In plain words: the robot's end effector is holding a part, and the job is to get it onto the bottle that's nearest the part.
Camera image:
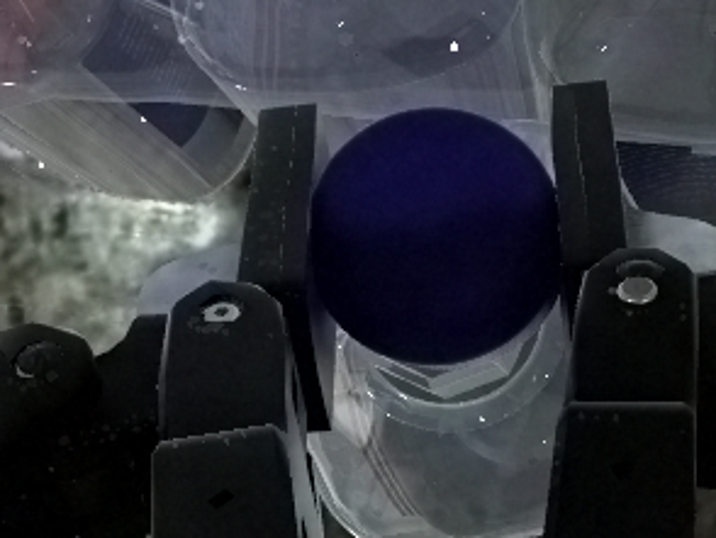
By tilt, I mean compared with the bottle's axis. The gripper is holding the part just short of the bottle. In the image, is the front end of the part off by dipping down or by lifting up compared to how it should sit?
up

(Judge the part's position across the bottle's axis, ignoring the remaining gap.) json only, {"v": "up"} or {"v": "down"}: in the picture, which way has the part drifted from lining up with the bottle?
{"v": "up"}

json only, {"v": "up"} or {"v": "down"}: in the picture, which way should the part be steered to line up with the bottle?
{"v": "down"}

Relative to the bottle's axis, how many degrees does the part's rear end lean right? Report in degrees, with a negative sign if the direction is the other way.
0

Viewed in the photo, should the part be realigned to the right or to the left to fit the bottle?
Left

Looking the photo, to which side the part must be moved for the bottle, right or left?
Left
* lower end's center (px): [448, 250]
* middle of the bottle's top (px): [435, 294]
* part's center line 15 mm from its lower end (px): [435, 237]
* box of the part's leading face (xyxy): [330, 133, 567, 369]
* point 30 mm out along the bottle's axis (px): [405, 258]
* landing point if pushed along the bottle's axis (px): [451, 255]
